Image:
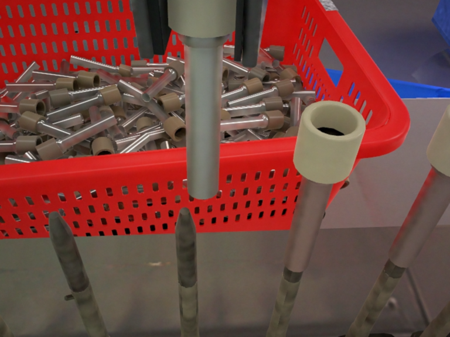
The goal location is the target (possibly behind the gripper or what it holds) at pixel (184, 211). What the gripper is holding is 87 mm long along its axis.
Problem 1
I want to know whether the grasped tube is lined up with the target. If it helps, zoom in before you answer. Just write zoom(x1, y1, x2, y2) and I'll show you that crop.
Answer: zoom(120, 130, 250, 260)
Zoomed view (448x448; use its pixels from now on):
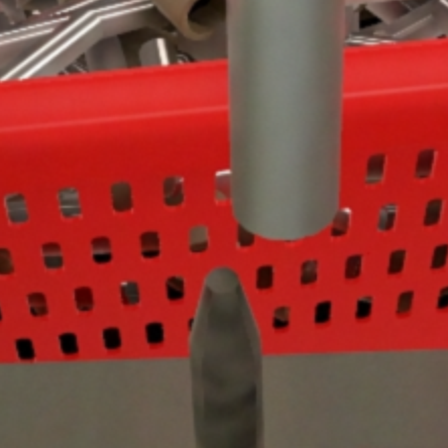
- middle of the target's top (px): (222, 279)
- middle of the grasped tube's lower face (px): (284, 204)
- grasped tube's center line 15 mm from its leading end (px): (285, 98)
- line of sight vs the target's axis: 38.8 degrees
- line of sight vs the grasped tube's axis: 49.2 degrees
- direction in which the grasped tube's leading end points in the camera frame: [-0.03, 0.79, 0.62]
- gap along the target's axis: 9.7 mm
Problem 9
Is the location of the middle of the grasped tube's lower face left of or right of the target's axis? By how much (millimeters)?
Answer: 7.2 mm right
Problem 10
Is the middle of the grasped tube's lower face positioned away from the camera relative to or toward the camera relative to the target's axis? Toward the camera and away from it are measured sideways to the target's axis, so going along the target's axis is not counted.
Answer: away
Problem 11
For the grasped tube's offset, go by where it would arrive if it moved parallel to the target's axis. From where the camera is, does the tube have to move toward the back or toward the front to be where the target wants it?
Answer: front
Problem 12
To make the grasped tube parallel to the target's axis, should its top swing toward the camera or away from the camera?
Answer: toward
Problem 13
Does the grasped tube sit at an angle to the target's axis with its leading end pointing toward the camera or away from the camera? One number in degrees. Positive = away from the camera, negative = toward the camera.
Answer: -7.8
